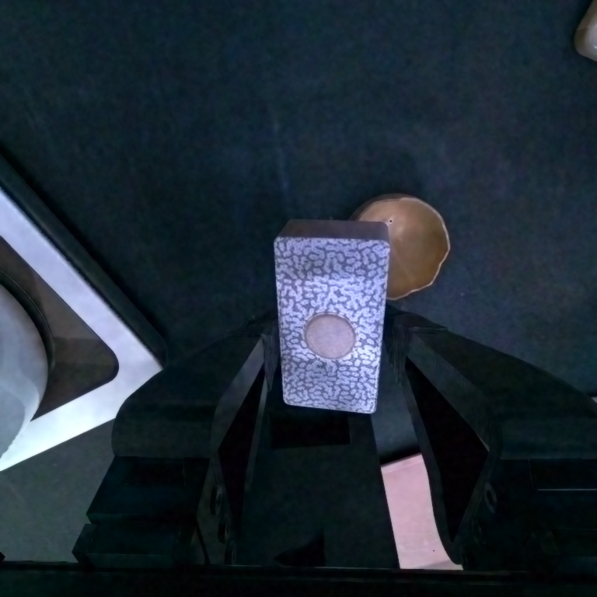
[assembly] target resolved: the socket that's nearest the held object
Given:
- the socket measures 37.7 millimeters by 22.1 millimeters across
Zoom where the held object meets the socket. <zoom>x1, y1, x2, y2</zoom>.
<zoom>120, 110, 490, 480</zoom>
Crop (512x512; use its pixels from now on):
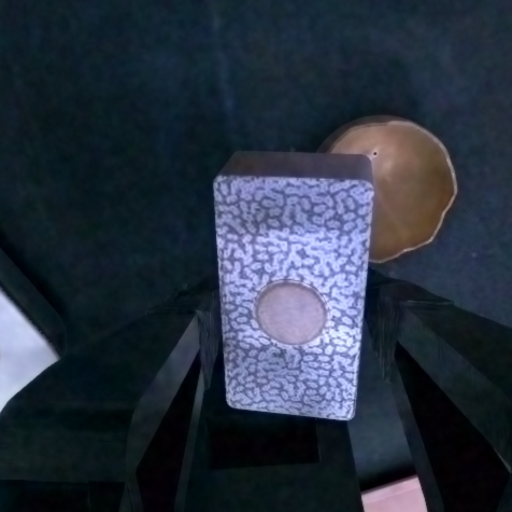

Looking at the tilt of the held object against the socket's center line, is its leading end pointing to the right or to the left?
Left

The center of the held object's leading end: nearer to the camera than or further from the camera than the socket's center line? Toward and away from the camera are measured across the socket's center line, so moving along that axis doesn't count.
Nearer

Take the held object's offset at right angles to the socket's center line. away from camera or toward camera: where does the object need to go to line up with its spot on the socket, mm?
away from camera, 2 mm

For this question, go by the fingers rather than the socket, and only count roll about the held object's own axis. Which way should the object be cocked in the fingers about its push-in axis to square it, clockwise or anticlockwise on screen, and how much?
anticlockwise, 8°

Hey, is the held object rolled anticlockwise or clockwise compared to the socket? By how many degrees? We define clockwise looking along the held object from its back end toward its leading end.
Clockwise, 9 degrees

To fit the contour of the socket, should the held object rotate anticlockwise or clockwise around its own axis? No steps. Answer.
Anticlockwise

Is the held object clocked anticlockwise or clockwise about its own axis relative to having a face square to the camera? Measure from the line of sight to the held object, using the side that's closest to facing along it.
Clockwise

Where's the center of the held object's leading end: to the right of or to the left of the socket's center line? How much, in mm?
Right, 12 mm

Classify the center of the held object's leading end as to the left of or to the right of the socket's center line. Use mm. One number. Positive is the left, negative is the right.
-12

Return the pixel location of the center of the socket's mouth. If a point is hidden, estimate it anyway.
(259, 438)

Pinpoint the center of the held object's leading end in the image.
(292, 390)

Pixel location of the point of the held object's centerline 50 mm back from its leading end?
(295, 241)

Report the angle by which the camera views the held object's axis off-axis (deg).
48 degrees

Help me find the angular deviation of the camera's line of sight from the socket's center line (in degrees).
43 degrees

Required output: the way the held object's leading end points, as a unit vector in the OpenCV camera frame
[0.02, 0.88, 0.47]

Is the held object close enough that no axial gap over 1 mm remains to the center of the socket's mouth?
No

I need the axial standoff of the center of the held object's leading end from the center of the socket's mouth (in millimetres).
20 mm

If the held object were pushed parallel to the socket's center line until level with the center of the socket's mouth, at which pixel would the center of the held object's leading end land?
(297, 438)

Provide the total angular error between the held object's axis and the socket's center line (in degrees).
5 degrees
